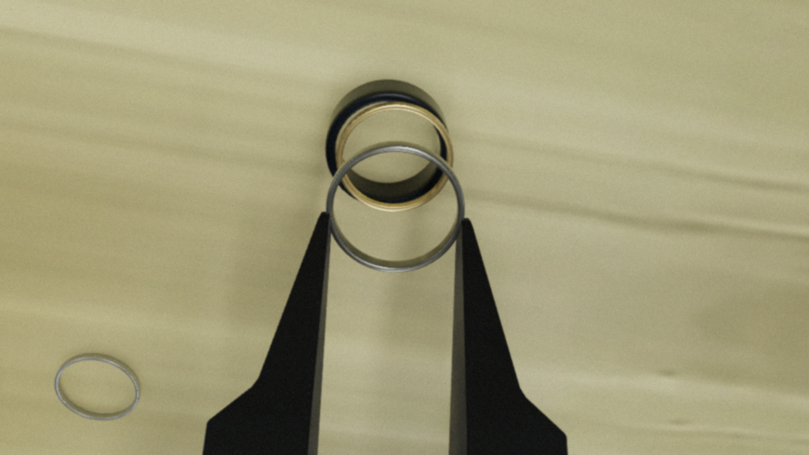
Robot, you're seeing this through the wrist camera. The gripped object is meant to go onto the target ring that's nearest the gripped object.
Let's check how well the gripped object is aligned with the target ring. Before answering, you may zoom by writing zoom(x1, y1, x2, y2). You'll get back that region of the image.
zoom(220, 0, 580, 360)
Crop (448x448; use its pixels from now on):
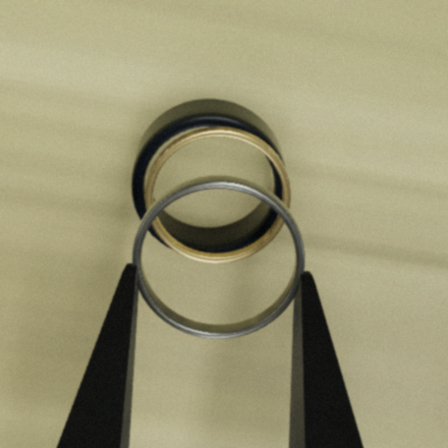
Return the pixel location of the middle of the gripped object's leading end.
[218, 255]
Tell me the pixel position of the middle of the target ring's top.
[218, 199]
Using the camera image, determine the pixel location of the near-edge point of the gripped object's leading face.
[214, 174]
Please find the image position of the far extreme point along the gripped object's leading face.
[222, 330]
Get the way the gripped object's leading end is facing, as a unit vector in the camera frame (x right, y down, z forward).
[-0.01, -0.42, 0.91]
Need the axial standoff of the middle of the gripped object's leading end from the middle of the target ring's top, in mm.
22.9
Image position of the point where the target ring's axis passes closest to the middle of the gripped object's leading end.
[222, 275]
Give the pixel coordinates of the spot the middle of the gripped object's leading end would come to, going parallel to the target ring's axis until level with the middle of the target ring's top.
[214, 181]
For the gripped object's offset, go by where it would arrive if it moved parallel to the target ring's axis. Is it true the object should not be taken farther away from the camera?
No
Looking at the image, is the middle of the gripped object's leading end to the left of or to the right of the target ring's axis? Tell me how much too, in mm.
0.3 mm left
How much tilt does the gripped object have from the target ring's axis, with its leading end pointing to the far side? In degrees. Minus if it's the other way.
5
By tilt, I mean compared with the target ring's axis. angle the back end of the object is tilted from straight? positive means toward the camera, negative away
+5°
